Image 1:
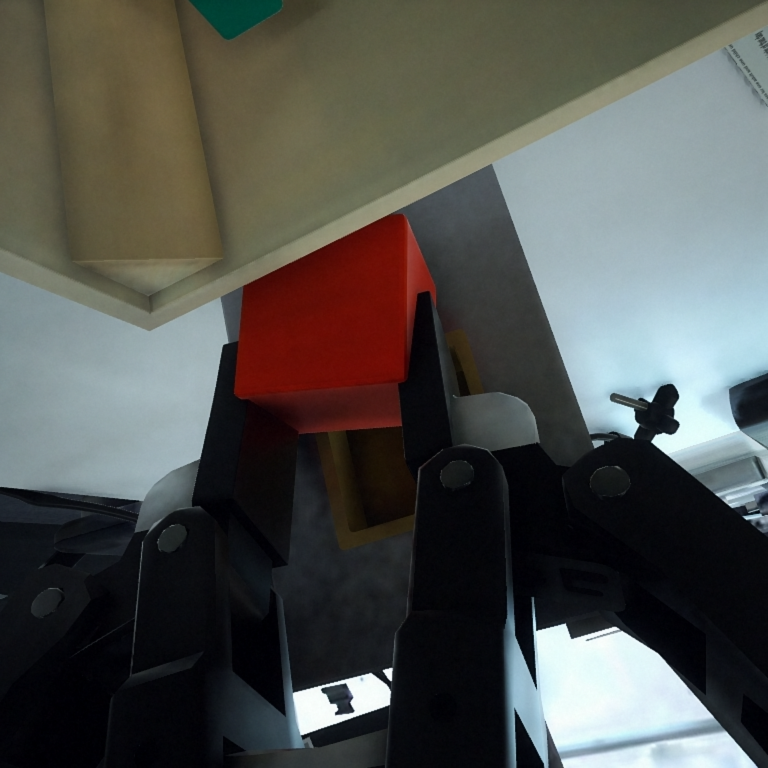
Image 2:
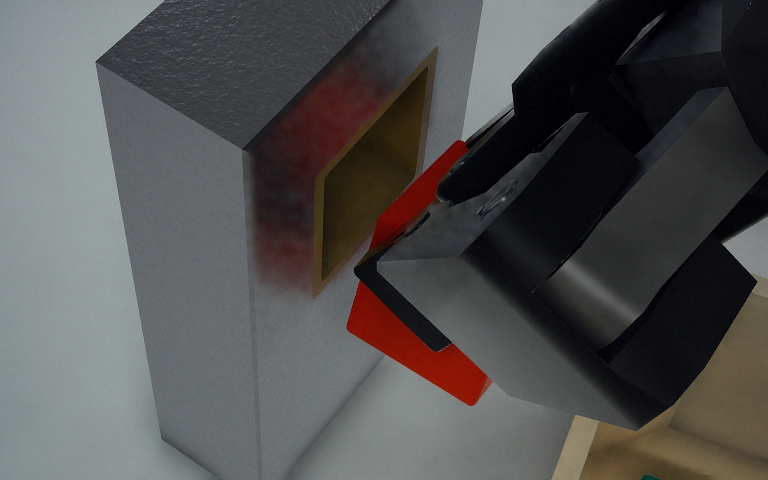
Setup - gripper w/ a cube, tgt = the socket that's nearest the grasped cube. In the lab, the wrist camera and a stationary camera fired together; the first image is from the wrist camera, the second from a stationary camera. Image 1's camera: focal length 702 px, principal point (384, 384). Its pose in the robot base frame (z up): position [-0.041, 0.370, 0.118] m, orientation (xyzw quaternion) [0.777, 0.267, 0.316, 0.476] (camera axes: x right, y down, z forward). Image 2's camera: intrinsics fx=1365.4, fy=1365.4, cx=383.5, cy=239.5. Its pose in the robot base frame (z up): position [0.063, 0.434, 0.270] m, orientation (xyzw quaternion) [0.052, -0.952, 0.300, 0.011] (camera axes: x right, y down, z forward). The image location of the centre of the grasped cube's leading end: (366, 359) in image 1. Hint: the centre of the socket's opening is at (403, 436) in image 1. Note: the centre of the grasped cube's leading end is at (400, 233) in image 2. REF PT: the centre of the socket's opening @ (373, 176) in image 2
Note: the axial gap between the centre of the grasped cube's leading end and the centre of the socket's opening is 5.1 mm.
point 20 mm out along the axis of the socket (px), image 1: (381, 409)
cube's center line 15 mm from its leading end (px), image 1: (344, 330)
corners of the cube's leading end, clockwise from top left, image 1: (302, 299), (436, 285), (438, 426), (295, 435)
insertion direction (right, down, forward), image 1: [0.22, 0.30, 0.93]
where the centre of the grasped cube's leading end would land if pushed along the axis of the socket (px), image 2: (377, 220)
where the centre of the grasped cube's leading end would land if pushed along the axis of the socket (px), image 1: (372, 367)

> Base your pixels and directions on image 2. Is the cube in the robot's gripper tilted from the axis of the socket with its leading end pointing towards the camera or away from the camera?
towards

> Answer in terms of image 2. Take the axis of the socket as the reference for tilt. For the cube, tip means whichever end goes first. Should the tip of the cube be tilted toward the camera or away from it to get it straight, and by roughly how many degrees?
Away from the camera, 2.4°

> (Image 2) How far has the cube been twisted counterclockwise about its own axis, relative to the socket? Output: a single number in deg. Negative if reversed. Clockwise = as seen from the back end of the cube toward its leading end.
-14.2

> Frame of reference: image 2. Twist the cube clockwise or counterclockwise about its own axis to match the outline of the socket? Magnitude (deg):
14.2° counterclockwise

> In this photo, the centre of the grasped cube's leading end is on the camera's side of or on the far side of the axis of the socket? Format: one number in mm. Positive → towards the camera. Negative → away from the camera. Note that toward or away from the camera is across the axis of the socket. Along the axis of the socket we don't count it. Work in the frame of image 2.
-15

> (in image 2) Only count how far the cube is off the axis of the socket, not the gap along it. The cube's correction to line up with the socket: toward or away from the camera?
Toward

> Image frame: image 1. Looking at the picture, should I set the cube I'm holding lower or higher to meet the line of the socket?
lower

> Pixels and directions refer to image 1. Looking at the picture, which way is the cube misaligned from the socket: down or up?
Up
